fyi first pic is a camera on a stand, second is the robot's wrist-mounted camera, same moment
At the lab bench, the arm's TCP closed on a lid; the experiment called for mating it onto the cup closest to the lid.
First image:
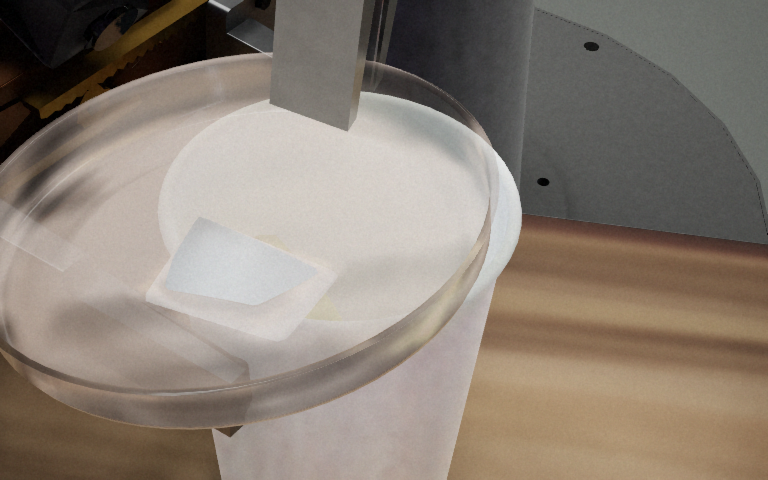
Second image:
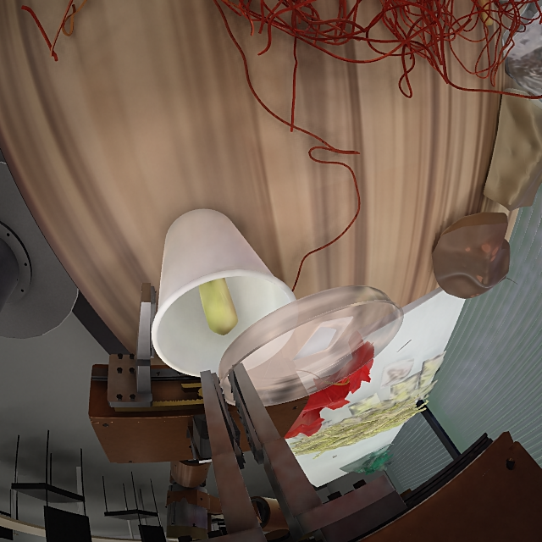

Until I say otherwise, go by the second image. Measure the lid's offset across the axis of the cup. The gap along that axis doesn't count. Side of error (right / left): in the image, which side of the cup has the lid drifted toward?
Right
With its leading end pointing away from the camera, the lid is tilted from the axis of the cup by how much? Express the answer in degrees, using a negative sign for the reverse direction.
-9.3
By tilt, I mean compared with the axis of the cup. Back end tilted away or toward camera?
away
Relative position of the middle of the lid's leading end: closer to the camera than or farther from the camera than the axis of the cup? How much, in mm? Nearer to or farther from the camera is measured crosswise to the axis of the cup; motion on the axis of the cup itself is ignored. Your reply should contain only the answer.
Farther, 15.0 mm
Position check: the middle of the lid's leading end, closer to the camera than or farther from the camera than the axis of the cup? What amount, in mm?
Farther, 15.0 mm
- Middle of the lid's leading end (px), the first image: (239, 249)
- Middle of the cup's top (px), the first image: (341, 197)
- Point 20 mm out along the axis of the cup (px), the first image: (343, 116)
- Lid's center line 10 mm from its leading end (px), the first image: (228, 204)
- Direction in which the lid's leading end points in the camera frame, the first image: [0.12, 0.77, 0.63]
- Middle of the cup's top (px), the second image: (228, 334)
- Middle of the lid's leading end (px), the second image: (308, 346)
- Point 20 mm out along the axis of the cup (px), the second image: (240, 369)
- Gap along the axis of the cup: 14.1 mm
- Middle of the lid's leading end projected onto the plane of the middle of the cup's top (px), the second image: (296, 326)
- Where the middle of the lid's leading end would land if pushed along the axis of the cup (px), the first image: (241, 306)
